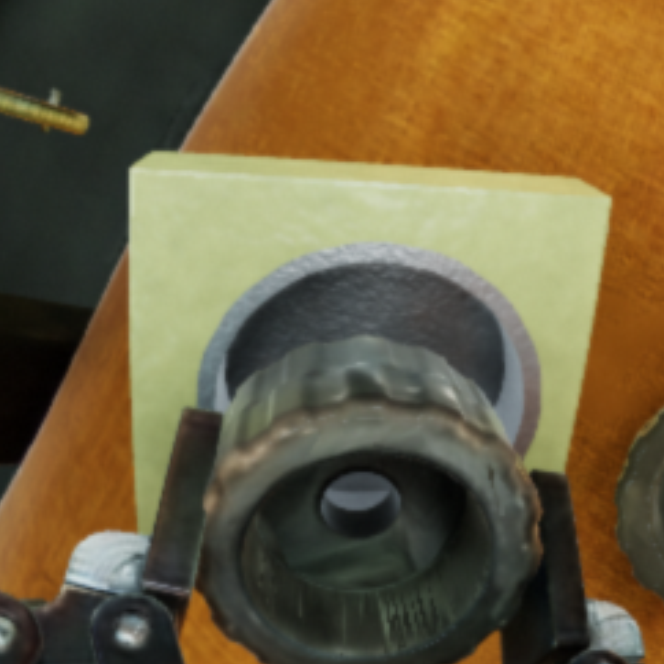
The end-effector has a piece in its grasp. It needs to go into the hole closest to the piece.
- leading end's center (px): [357, 478]
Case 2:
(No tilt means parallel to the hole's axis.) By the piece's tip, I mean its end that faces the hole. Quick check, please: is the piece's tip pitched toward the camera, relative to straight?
No
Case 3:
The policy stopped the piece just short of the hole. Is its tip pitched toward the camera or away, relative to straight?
Its tip is pitched away from the camera.
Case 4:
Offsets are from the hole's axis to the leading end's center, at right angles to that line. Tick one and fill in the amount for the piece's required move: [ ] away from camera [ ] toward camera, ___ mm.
Toward camera, 8.7 mm
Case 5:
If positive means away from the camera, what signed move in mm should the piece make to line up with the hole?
-8.7 mm
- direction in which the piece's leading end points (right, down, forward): [-0.03, -0.16, 0.99]
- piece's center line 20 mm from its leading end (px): [364, 531]
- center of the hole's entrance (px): [371, 411]
